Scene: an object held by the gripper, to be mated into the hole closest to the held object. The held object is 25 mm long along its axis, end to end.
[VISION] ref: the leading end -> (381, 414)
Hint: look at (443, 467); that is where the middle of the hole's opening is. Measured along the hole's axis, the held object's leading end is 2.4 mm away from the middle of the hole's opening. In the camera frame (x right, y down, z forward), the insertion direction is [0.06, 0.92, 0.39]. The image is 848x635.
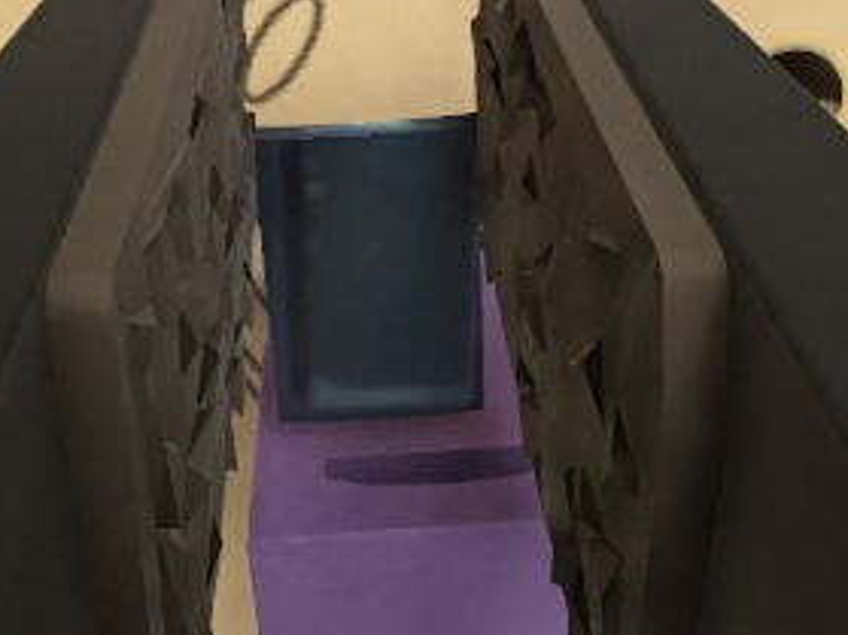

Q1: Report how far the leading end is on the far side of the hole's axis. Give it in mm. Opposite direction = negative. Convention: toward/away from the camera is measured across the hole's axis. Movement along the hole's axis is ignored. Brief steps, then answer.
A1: Leading end at (381, 414), hole at (443, 467)
Gap along the axis ≈ 2.4 mm
Pushed straight in, it lands at (383, 439)
Its miss has a component of 31.0 px further from the camera
Scale that way ≈ 9.03 px/mm
Offset = 31.0 / 9.03 = 3.4 mm
Answer: 3.4
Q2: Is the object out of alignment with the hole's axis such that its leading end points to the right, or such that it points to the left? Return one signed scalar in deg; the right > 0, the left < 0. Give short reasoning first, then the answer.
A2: Leading end at (381, 414)
20 mm back along its center line: (367, 183)
If it were straight, that would be at (365, 182)
The difference has a component of 2.2 px to the right
At about 14.35 px/mm, that's 2.2 / 14.35 = 0.2 mm
Its tail end leans asin(0.2 / 20) = 1° that way, so its leading end points to the left
Answer: -1
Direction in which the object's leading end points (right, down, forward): [0.06, 0.92, 0.40]
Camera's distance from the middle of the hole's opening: 9.3 cm
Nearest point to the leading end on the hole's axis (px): (442, 441)
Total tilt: 1°
